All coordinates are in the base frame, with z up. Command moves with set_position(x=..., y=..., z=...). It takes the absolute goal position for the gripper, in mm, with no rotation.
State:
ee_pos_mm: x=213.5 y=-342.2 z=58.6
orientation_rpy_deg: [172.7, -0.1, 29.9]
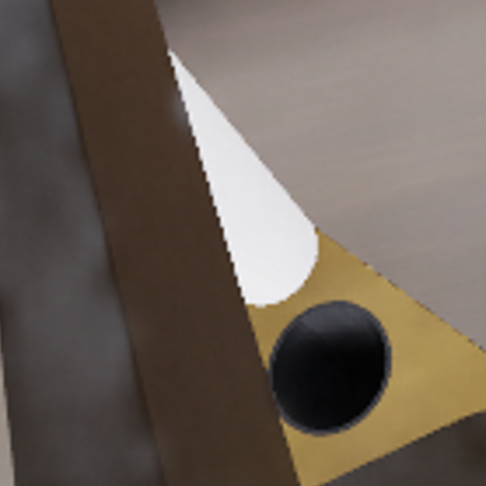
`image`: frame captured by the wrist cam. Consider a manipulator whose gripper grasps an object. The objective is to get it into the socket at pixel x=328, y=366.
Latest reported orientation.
[172.7, -0.1, 29.9]
